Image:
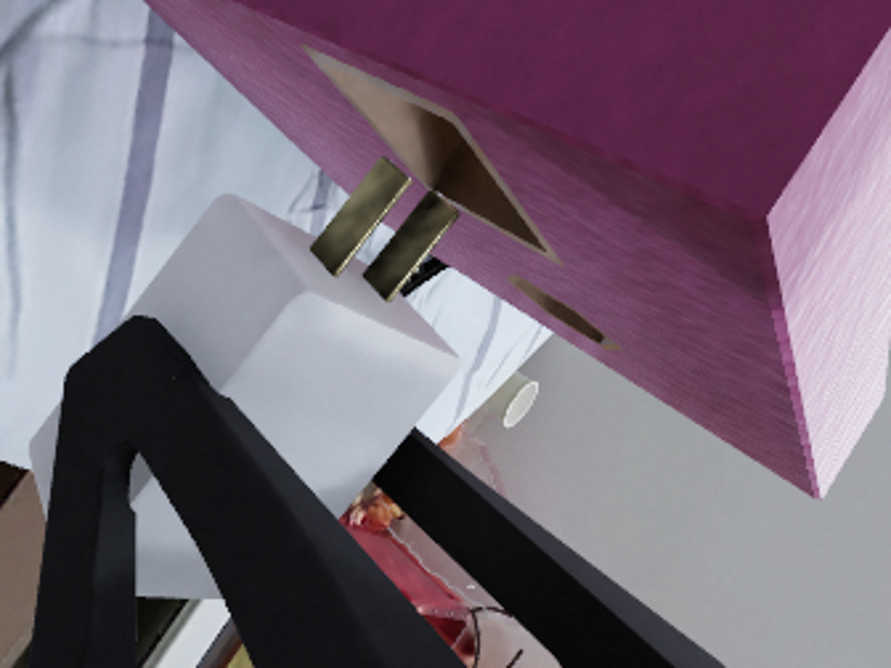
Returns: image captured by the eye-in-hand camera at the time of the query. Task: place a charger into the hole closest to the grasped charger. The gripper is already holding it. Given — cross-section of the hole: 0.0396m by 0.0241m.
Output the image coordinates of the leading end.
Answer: (422, 184)

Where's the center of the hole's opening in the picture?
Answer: (439, 162)

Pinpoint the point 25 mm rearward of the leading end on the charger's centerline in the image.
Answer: (314, 321)

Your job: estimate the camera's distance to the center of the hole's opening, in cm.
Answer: 11.2 cm

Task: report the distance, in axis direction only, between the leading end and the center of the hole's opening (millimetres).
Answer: 4.5 mm

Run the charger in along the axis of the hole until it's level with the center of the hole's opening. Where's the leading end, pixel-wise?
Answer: (441, 159)

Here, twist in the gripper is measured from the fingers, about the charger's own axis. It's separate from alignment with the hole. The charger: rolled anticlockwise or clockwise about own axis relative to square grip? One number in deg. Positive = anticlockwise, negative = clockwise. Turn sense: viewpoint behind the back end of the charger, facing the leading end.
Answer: +14

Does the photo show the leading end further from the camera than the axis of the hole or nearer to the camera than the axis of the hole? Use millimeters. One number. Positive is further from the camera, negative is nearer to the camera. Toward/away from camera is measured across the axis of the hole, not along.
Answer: -2.5

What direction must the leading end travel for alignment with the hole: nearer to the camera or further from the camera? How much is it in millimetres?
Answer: Further, 2.5 mm

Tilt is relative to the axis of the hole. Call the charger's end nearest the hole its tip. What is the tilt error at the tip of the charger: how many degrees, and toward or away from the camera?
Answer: 12° toward the camera

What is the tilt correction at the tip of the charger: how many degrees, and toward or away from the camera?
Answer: 12° away from the camera

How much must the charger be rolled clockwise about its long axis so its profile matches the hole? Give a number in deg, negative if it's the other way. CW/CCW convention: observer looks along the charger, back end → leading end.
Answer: +5

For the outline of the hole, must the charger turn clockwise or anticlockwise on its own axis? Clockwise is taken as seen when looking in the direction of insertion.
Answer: Clockwise

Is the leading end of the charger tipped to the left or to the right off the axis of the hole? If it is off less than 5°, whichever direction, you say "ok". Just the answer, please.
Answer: ok

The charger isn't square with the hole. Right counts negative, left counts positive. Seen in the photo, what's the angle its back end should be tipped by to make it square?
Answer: -2°

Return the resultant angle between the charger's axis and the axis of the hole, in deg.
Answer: 12°
